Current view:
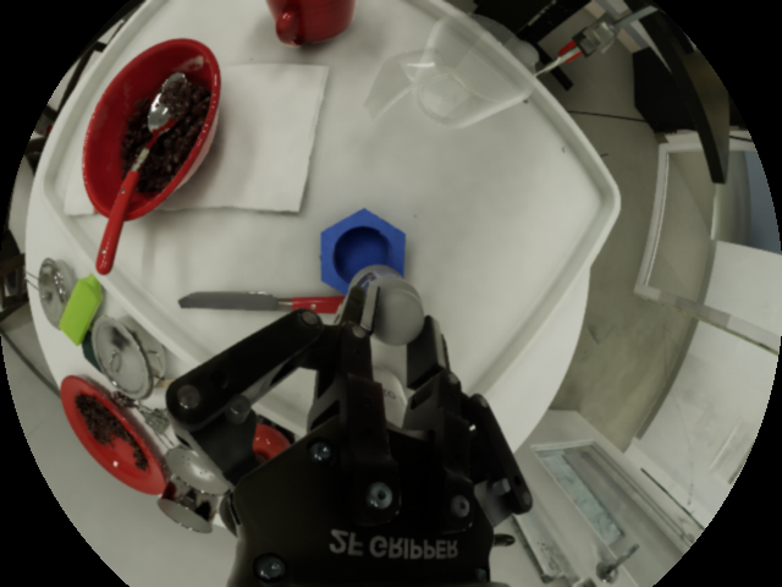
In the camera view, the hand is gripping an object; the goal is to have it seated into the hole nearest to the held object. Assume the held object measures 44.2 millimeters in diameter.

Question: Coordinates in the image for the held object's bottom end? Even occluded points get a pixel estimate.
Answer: (377, 294)
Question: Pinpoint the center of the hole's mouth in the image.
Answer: (363, 257)
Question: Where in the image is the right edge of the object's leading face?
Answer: (406, 292)
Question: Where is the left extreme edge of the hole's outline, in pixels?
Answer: (332, 258)
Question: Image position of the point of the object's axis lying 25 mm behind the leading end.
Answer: (383, 301)
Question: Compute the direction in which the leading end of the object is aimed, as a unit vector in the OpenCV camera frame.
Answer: [-0.20, -0.19, 0.96]
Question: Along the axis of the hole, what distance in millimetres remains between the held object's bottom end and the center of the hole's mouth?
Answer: Unclear when looking along the axis: about 0 to 11 mm. A side view would help.
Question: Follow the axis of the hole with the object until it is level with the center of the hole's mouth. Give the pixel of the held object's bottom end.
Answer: (376, 293)
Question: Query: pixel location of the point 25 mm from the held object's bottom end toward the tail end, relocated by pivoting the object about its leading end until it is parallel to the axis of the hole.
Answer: (381, 303)
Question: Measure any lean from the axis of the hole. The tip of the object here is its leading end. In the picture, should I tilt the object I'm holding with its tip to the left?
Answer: No
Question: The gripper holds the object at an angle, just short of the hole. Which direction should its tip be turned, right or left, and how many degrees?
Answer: Right, 3 degrees
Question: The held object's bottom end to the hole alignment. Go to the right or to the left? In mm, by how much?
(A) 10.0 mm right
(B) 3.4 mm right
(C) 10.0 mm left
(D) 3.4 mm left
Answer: C
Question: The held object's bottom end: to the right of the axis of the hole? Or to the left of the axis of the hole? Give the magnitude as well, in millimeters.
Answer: 10.0 mm right
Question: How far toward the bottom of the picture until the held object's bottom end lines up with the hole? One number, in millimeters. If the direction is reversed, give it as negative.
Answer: -27.6
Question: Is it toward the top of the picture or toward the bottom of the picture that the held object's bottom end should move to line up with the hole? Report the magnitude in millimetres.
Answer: 27.6 mm up
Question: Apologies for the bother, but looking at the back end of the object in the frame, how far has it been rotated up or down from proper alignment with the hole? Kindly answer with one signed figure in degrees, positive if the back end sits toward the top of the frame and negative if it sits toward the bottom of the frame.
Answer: +3°
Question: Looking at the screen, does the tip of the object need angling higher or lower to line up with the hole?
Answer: Higher
